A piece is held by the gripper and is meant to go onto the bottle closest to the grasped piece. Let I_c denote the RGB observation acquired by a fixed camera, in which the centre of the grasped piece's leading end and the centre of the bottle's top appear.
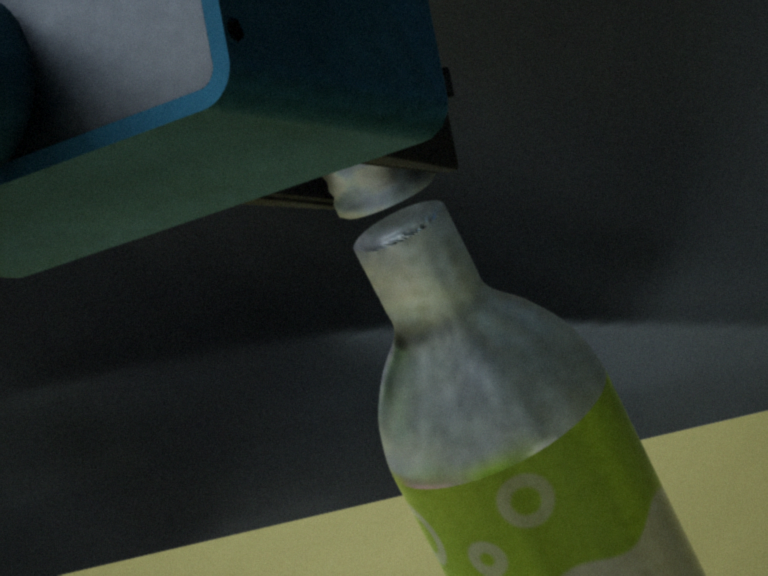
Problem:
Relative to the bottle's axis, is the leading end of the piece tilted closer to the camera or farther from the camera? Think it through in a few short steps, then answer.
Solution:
If it were straight, the piece would be seen about 73° from end-on
It's seen about 80° from end-on
Its top leans 80 - 73 = 7° farther from the camera, so its leading end points closer to the camera
=> Closer

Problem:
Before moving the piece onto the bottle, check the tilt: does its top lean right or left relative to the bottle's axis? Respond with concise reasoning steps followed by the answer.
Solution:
Leading end at (388, 198)
10 mm back along its center line: (373, 164)
If it were straight, that would be at (372, 166)
The difference has a component of 1.7 px right
At about 3.69 px/mm, that's 1.7 / 3.69 = 0.5 mm
Its top leans asin(0.5 / 10) = 3° that way, so its leading end points left
=> Right

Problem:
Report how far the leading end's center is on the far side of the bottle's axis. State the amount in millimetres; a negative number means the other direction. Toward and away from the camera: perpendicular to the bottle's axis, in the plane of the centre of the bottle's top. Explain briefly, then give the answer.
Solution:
Leading end at (388, 198), bottle at (398, 226)
Gap along the axis ≈ 3.8 mm
Pushed straight on, it lands at (394, 210)
Its miss has a component of 16.7 px farther from the camera
Scale that way ≈ 1.1 px/mm
Offset = 16.7 / 1.1 = 15.2 mm
=> 15.2
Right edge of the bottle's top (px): (444, 203)
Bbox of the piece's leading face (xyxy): [340, 174, 437, 221]
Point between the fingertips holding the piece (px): (386, 148)
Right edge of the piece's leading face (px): (437, 176)
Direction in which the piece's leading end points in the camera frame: [0.41, 0.89, 0.21]
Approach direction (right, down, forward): [0.44, 0.84, 0.32]
